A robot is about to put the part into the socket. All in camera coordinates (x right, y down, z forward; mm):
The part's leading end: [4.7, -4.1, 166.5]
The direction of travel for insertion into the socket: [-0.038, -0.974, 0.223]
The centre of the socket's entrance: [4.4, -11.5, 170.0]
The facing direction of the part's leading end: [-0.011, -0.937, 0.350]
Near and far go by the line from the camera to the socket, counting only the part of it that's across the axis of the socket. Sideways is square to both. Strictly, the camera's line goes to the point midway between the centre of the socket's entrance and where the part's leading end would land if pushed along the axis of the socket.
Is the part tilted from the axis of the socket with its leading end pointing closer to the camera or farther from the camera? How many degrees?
farther, 8 degrees
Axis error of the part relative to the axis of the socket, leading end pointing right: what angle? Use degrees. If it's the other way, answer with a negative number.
1
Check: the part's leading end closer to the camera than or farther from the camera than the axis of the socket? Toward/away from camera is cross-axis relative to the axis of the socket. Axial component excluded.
closer
